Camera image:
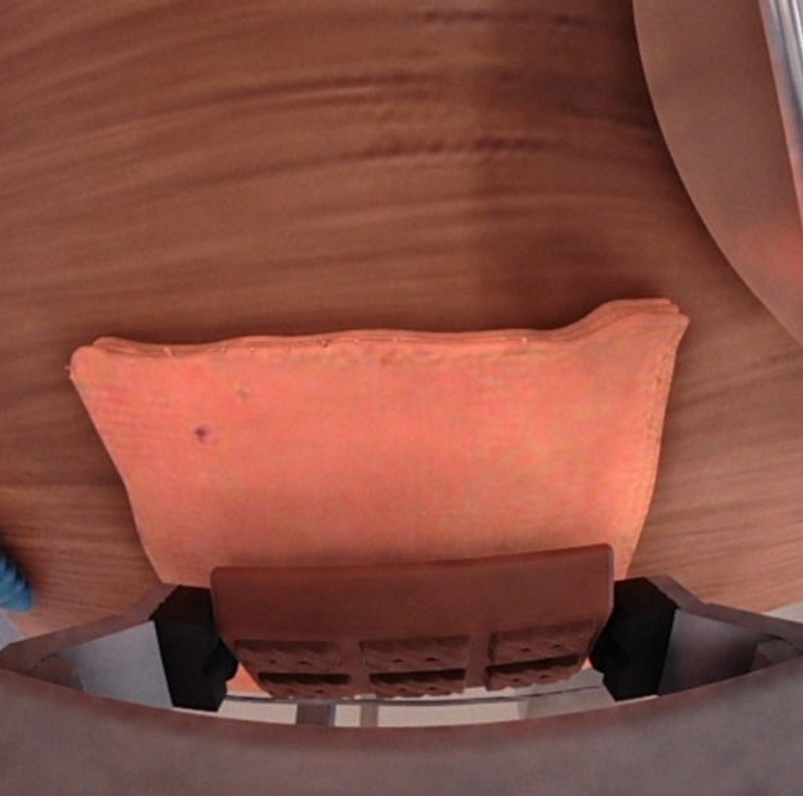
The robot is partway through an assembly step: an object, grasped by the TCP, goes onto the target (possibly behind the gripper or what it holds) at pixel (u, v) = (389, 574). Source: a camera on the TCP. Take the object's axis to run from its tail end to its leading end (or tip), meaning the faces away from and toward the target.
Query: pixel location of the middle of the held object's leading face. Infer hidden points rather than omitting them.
[414, 613]
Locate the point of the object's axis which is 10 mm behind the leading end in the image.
[417, 662]
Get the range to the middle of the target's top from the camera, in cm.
10.4 cm
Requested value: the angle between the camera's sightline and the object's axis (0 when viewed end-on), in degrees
61
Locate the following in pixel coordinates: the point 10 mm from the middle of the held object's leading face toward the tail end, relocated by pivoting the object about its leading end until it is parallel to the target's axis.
[416, 658]
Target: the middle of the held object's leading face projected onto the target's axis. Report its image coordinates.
[389, 615]
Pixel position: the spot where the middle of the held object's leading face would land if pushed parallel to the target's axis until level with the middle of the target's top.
[412, 572]
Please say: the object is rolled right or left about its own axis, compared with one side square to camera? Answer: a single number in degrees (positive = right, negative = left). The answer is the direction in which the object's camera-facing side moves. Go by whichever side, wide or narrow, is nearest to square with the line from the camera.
-1
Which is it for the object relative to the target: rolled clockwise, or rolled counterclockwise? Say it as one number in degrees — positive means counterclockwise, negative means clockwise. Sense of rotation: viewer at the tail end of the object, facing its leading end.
0
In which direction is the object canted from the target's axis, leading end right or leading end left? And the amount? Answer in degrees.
0 degrees
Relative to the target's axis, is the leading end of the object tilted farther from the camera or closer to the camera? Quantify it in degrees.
8 degrees closer
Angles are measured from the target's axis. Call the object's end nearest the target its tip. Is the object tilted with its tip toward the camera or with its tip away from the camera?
It's tilted 8° with its tip toward the camera.
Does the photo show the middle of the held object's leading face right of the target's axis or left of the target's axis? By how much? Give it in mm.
4.6 mm right
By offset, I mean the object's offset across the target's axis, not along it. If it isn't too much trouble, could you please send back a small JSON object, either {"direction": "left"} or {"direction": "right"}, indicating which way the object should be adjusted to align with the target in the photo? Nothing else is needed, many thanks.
{"direction": "left"}
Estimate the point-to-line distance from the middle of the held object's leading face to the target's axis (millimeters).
4.6
